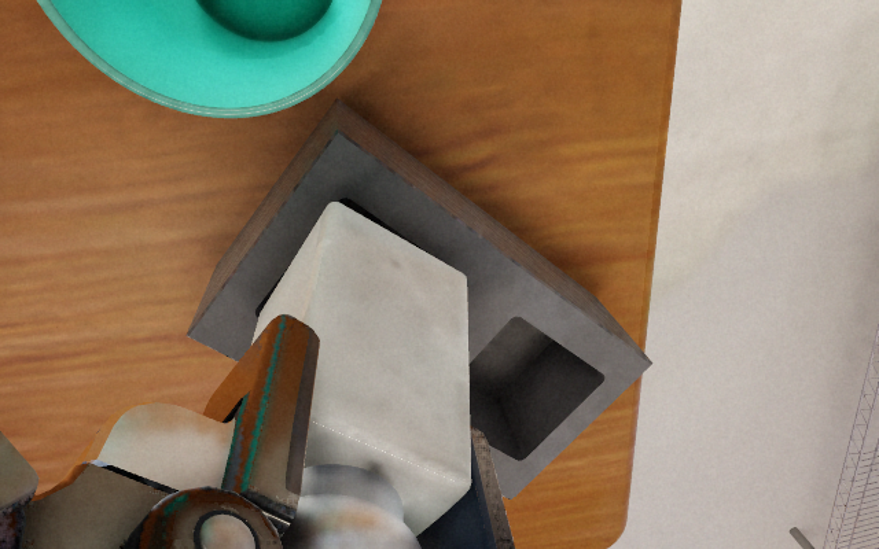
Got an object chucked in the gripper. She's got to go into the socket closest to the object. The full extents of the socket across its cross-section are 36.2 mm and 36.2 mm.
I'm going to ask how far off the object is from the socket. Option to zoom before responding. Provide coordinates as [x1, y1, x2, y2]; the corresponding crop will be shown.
[120, 29, 640, 549]
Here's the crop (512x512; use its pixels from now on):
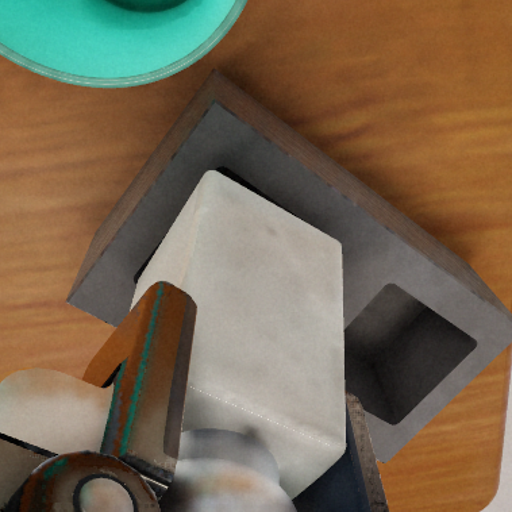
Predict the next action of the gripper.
Tilt the object's tail end 6.7° right and 3.6° toward the camera, pivoting on its leading end. Twist it 5.8° clockwise, as seen from its tail end. Shift the object 2.3 mm away from the camera. Then push it straight in.
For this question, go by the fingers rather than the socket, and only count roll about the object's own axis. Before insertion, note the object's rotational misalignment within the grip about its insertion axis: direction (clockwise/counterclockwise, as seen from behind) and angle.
Counterclockwise, 5.9°
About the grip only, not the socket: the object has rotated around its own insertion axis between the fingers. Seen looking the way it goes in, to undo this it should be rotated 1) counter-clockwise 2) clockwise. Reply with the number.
2
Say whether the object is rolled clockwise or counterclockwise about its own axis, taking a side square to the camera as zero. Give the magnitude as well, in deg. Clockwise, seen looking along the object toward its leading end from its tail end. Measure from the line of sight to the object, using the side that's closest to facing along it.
Clockwise, 24.2°
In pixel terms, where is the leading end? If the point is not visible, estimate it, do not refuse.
(239, 263)
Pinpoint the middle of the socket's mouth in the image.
(238, 264)
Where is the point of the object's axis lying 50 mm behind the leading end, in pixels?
(217, 435)
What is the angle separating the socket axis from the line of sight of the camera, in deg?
28.3°
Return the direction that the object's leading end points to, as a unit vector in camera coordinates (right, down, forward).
[-0.05, -0.50, 0.87]
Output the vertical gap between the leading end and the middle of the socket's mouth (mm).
4.0 mm
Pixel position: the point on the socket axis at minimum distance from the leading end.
(238, 272)
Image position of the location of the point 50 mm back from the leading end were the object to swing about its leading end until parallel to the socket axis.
(253, 417)
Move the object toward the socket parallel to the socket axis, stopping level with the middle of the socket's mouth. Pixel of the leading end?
(238, 255)
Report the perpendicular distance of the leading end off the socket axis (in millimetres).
2.4 mm
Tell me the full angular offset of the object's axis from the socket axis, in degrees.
7.6°
